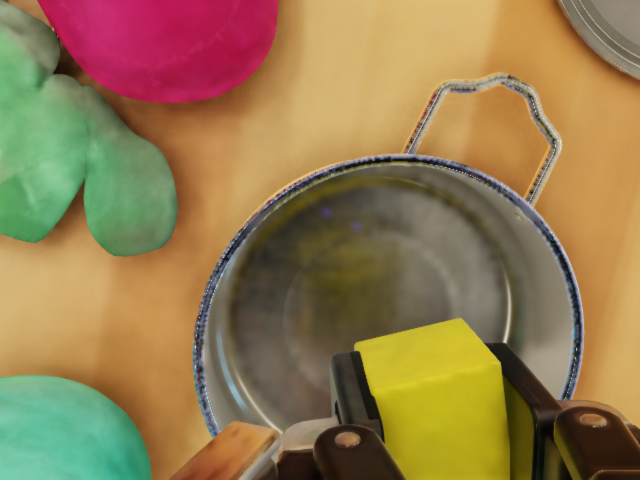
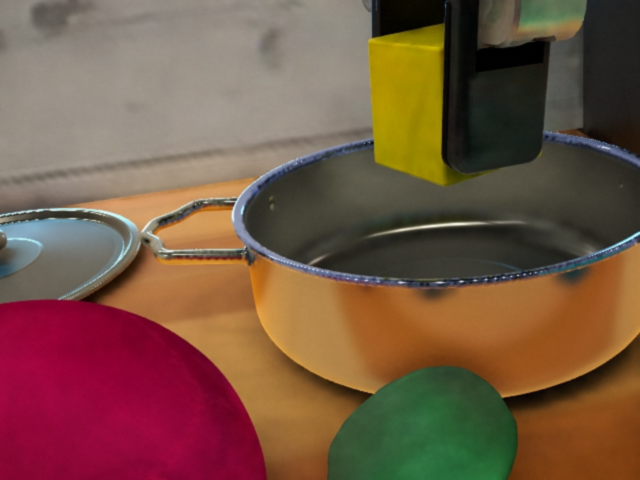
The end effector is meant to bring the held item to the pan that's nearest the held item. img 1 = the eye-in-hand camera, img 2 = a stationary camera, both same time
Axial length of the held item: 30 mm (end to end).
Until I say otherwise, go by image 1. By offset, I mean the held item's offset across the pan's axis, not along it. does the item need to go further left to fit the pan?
yes
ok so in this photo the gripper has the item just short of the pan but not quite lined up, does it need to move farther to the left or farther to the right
farther to the left
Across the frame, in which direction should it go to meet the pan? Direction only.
left
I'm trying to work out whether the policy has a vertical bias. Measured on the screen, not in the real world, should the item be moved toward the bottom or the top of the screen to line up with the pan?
Top
